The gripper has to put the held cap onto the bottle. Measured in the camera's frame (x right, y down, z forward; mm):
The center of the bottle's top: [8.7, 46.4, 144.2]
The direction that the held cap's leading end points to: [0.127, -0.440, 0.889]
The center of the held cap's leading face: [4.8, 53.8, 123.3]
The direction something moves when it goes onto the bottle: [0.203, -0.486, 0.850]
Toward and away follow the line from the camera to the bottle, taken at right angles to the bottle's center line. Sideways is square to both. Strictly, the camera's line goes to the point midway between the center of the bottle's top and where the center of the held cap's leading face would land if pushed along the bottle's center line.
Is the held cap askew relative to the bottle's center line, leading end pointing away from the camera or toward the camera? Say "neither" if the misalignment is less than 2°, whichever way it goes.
Away
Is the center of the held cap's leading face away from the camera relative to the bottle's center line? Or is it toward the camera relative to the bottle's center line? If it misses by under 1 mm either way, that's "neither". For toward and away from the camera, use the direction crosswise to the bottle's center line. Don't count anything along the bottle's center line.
Toward
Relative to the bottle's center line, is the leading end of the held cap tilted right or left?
Left
